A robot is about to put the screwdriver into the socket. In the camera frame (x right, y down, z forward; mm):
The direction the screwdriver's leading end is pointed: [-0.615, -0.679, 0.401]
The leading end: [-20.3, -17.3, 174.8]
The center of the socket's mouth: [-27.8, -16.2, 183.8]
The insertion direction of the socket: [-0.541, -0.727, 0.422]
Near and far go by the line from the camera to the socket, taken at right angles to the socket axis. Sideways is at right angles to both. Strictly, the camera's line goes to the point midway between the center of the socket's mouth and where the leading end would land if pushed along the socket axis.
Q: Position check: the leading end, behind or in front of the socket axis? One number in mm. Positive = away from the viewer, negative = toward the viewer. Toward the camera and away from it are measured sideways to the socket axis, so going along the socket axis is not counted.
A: -7.0
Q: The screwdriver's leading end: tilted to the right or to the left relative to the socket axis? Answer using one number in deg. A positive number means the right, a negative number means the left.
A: -5
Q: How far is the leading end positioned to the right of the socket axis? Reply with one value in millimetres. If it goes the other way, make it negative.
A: +6.3
